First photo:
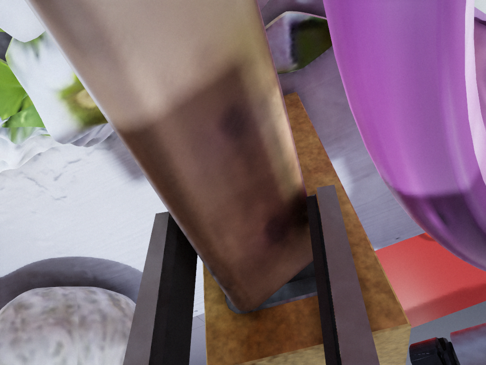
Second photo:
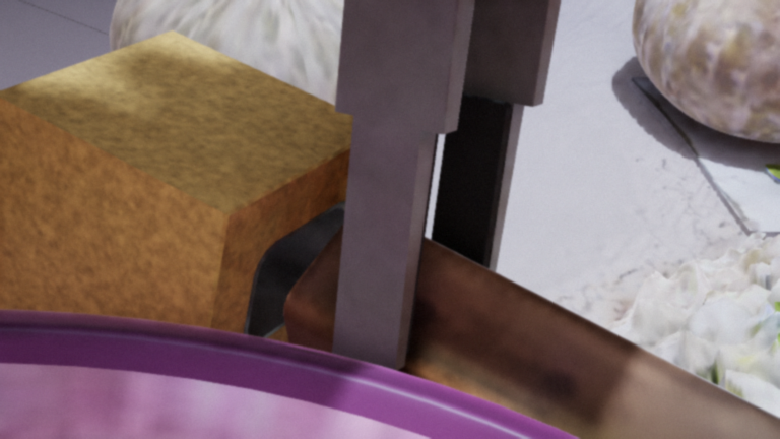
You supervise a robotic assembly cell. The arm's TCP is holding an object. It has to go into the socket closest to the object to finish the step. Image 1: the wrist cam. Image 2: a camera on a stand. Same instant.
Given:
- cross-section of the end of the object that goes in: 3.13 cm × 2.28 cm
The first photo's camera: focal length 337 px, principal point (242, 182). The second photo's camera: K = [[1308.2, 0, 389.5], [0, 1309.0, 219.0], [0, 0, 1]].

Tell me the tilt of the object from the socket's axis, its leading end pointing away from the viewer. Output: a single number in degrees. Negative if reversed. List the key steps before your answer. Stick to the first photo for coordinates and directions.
If it were straight, the object would be seen about 34° from end-on
It's seen about 35° from end-on
Its rear end leans 35 - 34 = 1° away from the viewer, so its leading end points toward the viewer
So: -1
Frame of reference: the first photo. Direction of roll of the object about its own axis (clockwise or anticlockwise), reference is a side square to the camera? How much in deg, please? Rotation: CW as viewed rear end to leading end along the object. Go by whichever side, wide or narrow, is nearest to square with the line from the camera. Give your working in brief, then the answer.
Across its leading end, its midline runs from (224, 292) to (301, 230)
Square to the camera, that would run from (218, 282) to (309, 239)
So it's rolled about 15° anticlockwise
So: Anticlockwise, 15°
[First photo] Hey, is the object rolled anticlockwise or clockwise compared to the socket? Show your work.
Across its leading end, its midline runs from (224, 292) to (301, 230)
Matched to the socket, that would run from (217, 273) to (313, 247)
So it's rolled about 27° anticlockwise
So: Anticlockwise
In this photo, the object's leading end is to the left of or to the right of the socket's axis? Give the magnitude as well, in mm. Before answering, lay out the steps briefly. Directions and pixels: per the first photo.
Leading end at (264, 260), socket at (275, 266)
Gap along the axis ≈ 5.1 mm
Pushed straight in, it lands at (268, 269)
Its miss has a component of 8.0 px to the left
Scale that way ≈ 3.13 px/mm
Offset = 8.0 / 3.13 = 2.6 mm
So: Left, 2.6 mm
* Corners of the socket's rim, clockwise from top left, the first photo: (225, 249), (314, 224), (336, 286), (231, 313)
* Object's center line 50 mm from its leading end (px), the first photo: (205, 134)
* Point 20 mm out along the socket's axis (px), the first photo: (260, 229)
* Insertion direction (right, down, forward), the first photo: [0.28, 0.68, 0.68]
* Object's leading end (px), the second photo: (324, 277)
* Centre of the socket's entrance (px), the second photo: (297, 273)
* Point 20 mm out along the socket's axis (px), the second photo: (378, 315)
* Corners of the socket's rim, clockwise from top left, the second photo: (261, 254), (349, 200), (329, 290), (243, 350)
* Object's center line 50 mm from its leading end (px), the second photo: (535, 389)
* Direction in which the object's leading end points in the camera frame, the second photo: [-0.84, -0.42, 0.34]
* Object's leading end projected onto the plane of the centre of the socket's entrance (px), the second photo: (304, 267)
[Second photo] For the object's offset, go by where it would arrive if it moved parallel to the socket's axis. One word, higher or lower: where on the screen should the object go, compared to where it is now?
lower
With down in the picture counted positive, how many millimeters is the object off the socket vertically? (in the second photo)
-1.8 mm
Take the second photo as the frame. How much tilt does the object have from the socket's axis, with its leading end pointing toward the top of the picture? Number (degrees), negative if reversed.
0
